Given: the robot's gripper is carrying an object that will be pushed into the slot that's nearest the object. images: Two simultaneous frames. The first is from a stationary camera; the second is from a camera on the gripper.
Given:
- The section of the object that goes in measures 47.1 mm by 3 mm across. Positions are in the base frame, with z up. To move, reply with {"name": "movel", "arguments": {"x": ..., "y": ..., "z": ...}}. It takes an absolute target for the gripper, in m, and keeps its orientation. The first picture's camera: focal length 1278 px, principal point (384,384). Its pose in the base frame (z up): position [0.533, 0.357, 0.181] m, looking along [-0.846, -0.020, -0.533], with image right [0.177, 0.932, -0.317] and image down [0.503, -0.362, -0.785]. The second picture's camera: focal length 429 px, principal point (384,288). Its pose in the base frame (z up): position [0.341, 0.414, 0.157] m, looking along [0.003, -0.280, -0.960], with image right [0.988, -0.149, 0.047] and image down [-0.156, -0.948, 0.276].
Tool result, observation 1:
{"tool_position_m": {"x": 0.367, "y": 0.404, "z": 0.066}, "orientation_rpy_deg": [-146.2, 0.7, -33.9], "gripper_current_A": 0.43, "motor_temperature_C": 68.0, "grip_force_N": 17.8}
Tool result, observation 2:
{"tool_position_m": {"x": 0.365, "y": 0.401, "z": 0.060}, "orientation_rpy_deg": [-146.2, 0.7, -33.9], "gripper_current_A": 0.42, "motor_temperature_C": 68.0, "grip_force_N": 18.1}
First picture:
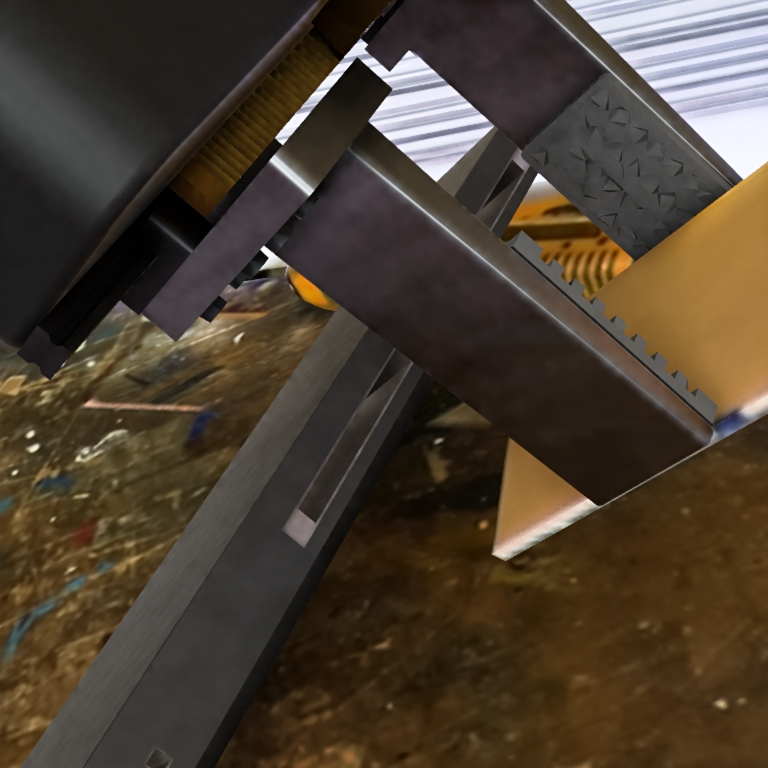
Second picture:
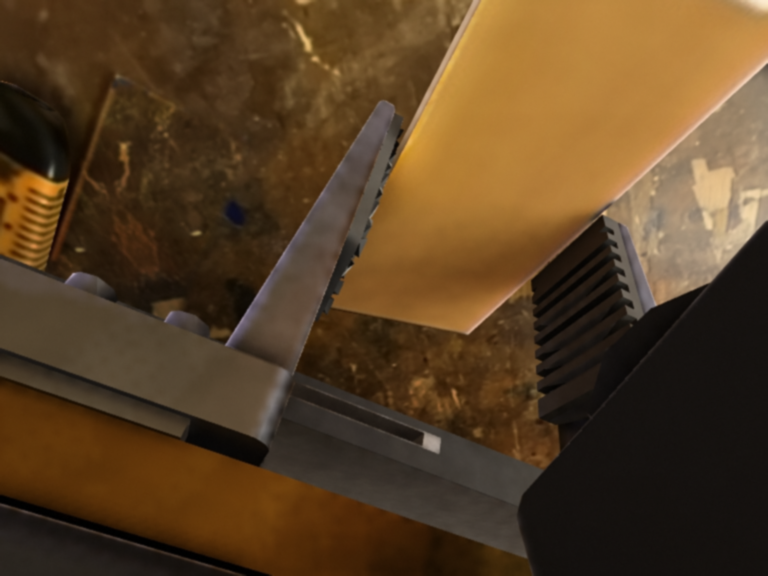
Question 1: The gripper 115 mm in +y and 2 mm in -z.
{"name": "movel", "arguments": {"x": 0.365, "y": 0.516, "z": 0.058}}
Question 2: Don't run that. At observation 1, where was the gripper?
{"x": 0.367, "y": 0.404, "z": 0.066}
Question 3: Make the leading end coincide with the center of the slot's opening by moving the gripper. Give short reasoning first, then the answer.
Now at {"x": 0.365, "y": 0.401, "z": 0.060}
Move by {"x": -0.018, "y": -0.026, "z": 0.004}
x: 0.365 - 0.018 = 0.347
y: 0.401 - 0.026 = 0.375
z: 0.060 + 0.004 = 0.064
So: {"name": "movel", "arguments": {"x": 0.347, "y": 0.375, "z": 0.064}}
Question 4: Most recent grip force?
18.1 N
